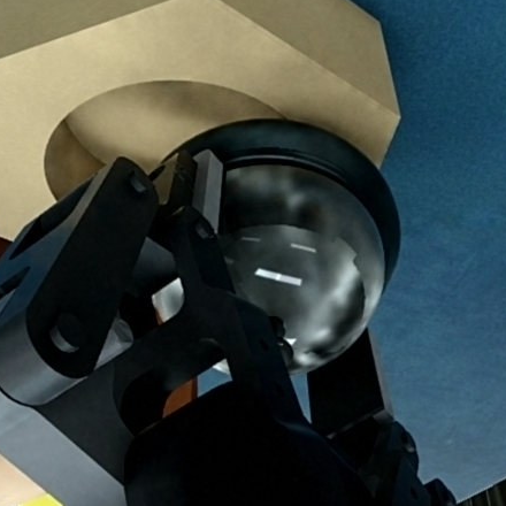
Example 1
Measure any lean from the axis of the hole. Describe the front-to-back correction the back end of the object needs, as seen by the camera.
Leaning away from the camera

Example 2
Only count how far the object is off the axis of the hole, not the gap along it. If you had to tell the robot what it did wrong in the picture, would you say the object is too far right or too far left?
I'd say it's too far right.

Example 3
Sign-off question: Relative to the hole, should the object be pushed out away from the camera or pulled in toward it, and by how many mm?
In toward the camera, 4.8 mm
